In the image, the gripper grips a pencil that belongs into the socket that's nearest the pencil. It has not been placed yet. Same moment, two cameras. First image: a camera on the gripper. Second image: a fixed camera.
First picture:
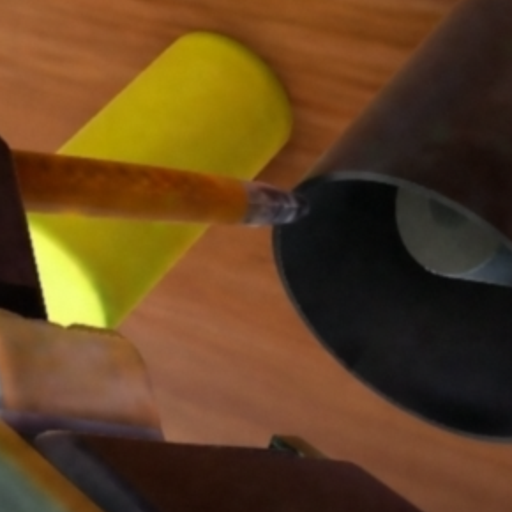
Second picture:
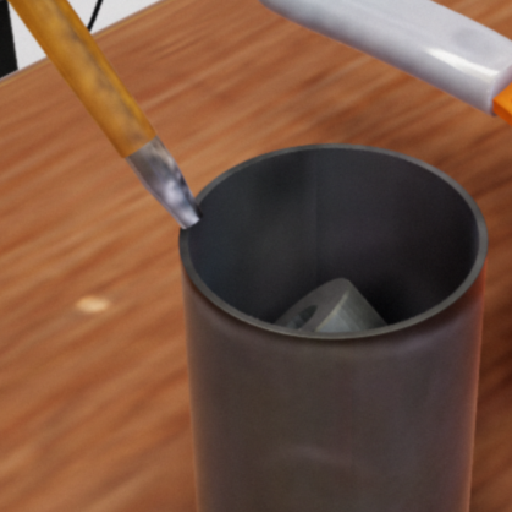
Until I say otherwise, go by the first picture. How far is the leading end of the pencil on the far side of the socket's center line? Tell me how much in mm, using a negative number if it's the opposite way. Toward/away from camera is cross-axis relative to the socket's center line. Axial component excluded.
4.8

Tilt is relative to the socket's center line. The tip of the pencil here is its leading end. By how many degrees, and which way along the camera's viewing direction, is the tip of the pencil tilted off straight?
6° away from the camera

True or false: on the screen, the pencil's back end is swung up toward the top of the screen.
False
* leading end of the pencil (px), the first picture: (299, 208)
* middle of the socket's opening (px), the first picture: (450, 203)
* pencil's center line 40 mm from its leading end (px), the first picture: (58, 185)
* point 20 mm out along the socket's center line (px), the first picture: (345, 182)
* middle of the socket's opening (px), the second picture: (298, 321)
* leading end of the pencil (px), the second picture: (193, 222)
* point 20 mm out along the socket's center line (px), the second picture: (208, 219)
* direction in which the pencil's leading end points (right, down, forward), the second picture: [0.57, 0.80, 0.21]
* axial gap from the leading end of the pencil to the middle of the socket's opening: 22.2 mm
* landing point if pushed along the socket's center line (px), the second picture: (296, 338)
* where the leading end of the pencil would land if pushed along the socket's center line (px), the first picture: (416, 229)
